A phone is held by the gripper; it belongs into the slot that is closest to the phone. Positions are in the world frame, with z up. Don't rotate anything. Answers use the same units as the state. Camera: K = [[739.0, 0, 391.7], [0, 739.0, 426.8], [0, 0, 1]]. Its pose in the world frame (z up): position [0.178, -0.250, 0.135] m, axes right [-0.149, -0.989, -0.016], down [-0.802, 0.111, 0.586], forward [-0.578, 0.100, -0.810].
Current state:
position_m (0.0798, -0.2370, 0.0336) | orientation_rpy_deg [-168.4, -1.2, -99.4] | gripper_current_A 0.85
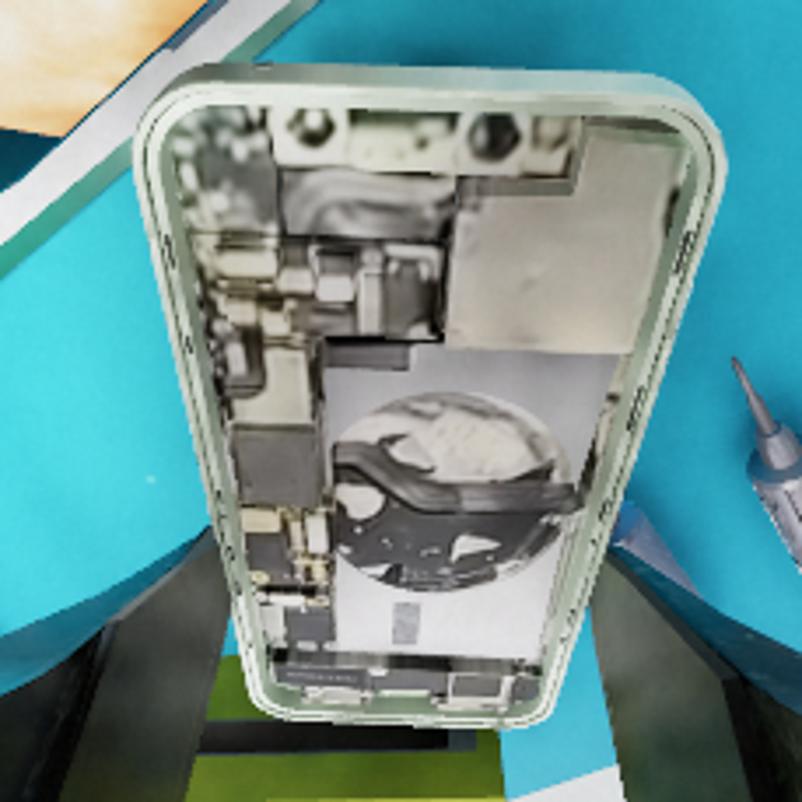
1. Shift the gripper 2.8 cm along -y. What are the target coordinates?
(0.0798, -0.2650, 0.0336)
